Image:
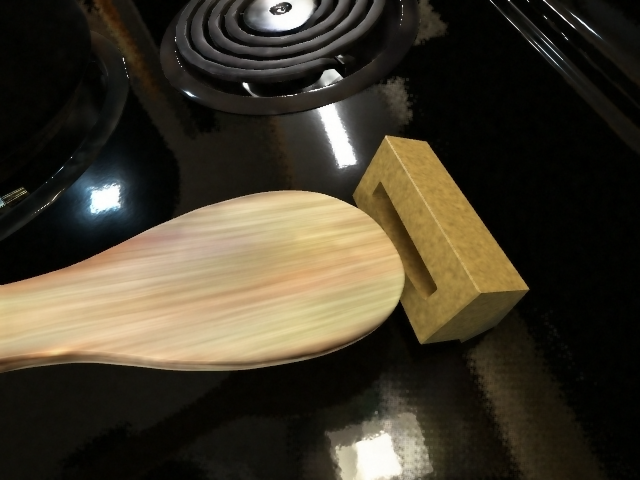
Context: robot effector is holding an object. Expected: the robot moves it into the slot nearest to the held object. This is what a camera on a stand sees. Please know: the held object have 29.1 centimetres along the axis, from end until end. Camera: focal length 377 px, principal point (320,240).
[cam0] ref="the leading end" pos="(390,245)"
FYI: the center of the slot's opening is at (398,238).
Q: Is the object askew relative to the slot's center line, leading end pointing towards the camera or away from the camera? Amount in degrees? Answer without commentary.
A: 0 degrees
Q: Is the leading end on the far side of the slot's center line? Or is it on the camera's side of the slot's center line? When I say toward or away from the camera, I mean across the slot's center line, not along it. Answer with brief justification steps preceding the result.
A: Leading end at (390,245), slot at (398,238)
Gap along the axis ≈ 7.5 mm
Pushed straight in, it lands at (407,245)
Its miss has a component of 8.3 px towards the camera
Scale that way ≈ 1.71 px/mm
Offset = 8.3 / 1.71 = 4.9 mm
So: Camera's side
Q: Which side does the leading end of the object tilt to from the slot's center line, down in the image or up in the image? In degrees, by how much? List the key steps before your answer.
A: Leading end at (390,245)
50 mm back along its center line: (254,272)
If it were straight, that would be at (252,245)
The difference has a component of 27.4 px down in the image
At about 3.36 px/mm, that's 27.4 / 3.36 = 8.2 mm
Its tail end leans asin(8.2 / 50) = 9° that way, so its leading end points up in the image
So: 9 degrees up
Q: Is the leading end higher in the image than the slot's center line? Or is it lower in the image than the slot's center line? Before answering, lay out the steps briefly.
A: Leading end at (390,245), slot at (398,238)
Gap along the axis ≈ 7.5 mm
Pushed straight in, it lands at (407,245)
Its miss has a component of 7.1 px down in the image
Scale that way ≈ 2.7 px/mm
Offset = 7.1 / 2.7 = 2.6 mm
So: Lower
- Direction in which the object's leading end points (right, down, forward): [0.89, -0.16, 0.43]
